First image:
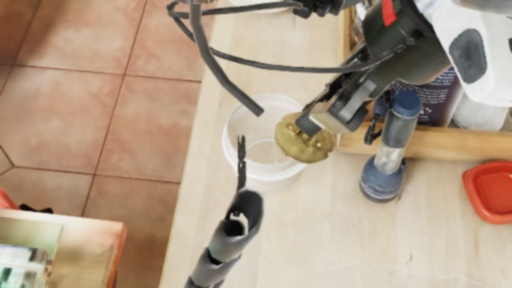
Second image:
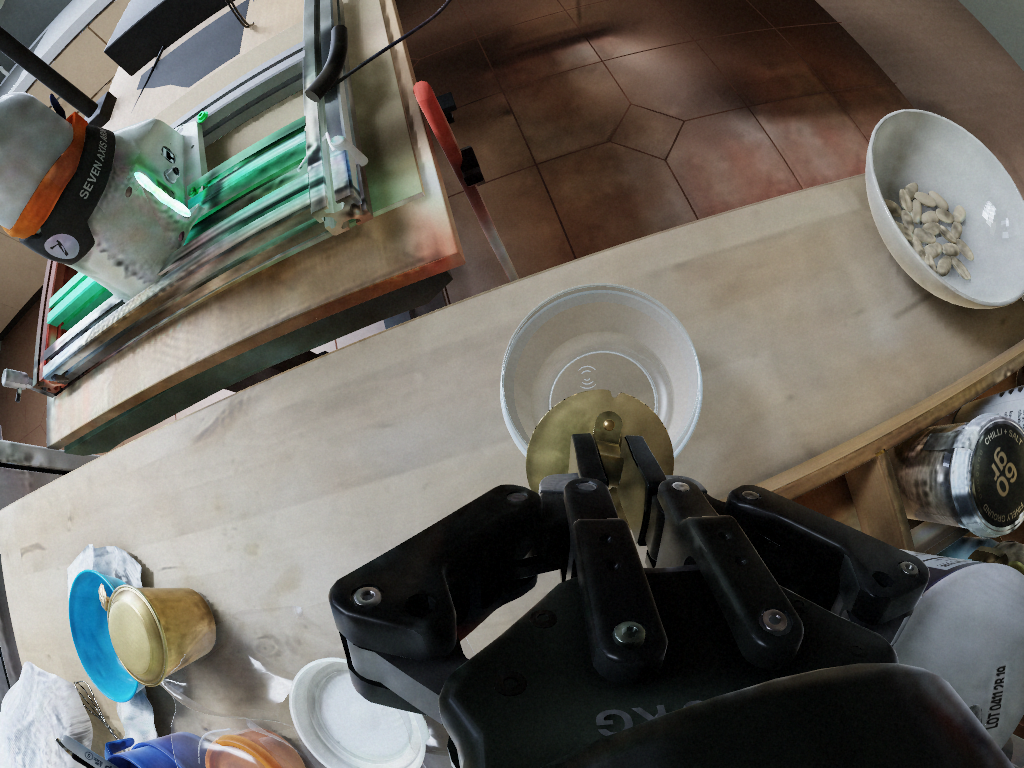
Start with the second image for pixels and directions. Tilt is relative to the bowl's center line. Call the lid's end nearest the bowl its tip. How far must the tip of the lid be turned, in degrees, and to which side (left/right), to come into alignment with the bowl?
5 degrees, right

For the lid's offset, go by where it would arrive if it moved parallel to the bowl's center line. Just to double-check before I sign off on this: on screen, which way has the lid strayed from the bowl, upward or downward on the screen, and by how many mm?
Downward, 36.9 mm

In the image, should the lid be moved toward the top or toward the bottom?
Top

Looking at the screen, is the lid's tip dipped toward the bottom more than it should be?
No
